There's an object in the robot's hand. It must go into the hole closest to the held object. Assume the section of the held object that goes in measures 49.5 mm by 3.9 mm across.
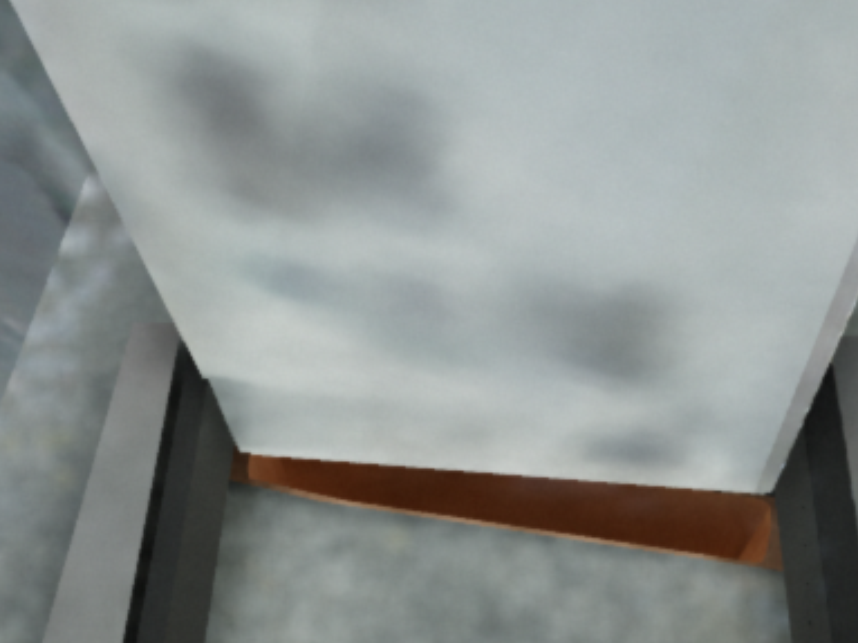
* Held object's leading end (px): (506, 462)
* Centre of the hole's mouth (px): (508, 492)
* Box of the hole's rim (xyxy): [250, 420, 771, 561]
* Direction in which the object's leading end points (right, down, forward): [0.02, 0.47, 0.88]
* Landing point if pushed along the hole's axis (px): (502, 507)
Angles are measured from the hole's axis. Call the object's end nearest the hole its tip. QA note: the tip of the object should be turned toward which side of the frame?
Left
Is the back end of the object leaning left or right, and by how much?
Left, 3°
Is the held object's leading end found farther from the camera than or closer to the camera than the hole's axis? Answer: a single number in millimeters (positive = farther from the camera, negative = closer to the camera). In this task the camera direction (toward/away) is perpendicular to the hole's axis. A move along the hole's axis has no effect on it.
-2
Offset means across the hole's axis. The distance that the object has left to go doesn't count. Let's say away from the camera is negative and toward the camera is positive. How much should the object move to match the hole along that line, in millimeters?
-2 mm
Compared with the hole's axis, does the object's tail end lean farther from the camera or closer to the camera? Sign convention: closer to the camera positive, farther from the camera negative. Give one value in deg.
-1
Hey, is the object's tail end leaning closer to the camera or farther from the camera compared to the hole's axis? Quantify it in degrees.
Farther, 1°
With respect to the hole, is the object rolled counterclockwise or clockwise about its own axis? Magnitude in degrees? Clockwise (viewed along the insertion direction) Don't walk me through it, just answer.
Counterclockwise, 3°
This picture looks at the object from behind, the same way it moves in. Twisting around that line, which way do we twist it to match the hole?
Clockwise.
